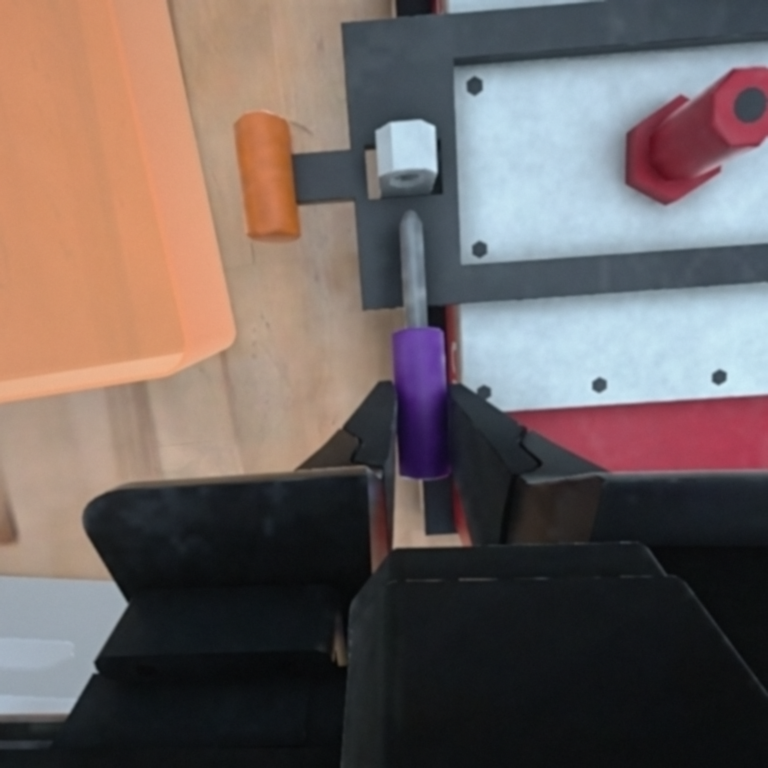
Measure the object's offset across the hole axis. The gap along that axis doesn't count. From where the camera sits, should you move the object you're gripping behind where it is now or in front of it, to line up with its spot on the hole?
Behind

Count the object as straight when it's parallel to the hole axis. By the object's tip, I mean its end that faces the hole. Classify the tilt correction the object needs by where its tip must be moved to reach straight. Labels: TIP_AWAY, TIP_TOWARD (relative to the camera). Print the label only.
TIP_TOWARD

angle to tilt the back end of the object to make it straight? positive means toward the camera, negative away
-12°

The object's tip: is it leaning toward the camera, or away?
away
